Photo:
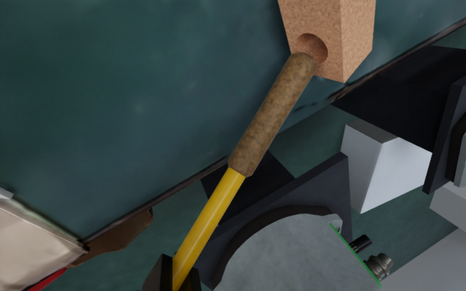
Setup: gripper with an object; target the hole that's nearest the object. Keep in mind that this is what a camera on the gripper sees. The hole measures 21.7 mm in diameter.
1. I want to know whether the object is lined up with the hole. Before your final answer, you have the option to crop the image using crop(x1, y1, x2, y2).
crop(220, 0, 370, 150)
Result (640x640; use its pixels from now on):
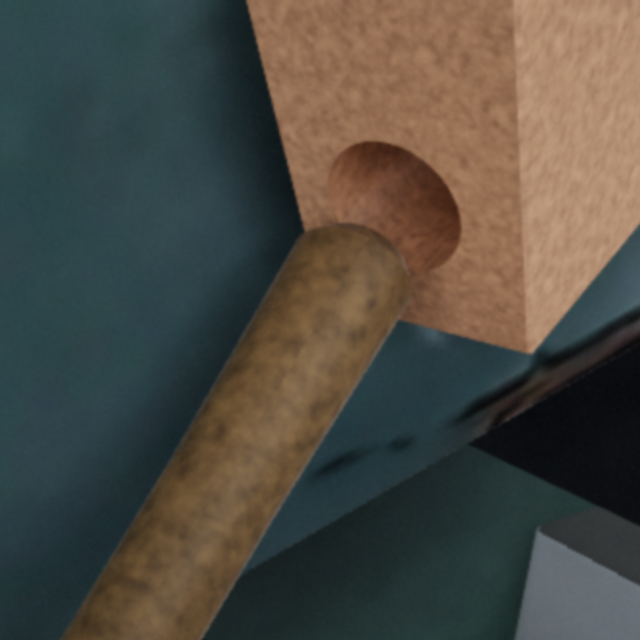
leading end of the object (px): [361, 255]
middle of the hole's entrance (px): [391, 209]
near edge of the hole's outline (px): [430, 165]
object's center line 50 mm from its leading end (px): [193, 538]
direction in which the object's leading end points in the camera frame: [0.52, -0.85, 0.08]
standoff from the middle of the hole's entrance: 0.4 cm
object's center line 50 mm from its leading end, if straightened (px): [147, 497]
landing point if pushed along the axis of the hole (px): [377, 237]
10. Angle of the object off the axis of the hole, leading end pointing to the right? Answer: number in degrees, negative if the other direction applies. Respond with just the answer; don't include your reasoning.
-10
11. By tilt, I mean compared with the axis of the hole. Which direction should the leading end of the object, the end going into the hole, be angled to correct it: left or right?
right
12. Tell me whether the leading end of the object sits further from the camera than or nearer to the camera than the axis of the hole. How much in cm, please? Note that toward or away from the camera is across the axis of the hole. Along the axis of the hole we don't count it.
further, 0.6 cm
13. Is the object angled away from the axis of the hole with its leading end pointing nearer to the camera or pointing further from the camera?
nearer
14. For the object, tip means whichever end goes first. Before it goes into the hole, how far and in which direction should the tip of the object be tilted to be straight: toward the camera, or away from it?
3° away from the camera
